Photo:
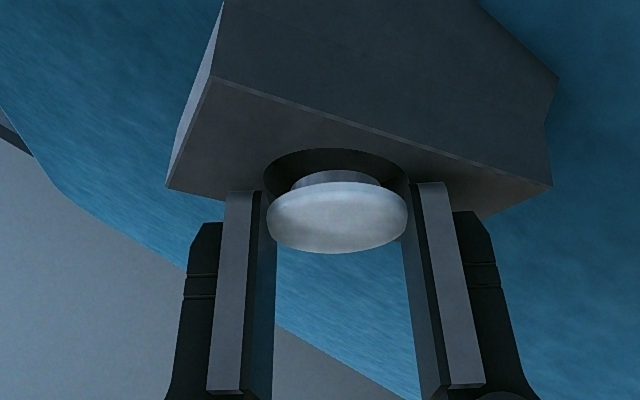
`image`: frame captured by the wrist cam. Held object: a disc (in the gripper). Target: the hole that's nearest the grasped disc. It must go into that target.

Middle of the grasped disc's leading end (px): [335, 192]
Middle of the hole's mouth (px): [335, 185]
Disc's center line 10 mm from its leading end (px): [337, 236]
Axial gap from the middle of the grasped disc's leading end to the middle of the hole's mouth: 1.7 mm
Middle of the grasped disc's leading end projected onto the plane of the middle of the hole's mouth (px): [336, 185]
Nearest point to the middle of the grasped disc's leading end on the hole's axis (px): [335, 192]
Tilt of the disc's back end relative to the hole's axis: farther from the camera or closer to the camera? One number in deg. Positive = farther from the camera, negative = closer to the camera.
-2
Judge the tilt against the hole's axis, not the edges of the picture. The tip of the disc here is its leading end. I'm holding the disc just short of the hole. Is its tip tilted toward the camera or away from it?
Away from the camera.
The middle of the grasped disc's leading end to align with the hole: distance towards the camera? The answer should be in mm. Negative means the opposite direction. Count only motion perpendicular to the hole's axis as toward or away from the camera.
0.1
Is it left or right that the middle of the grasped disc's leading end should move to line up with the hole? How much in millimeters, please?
Left, 0.1 mm
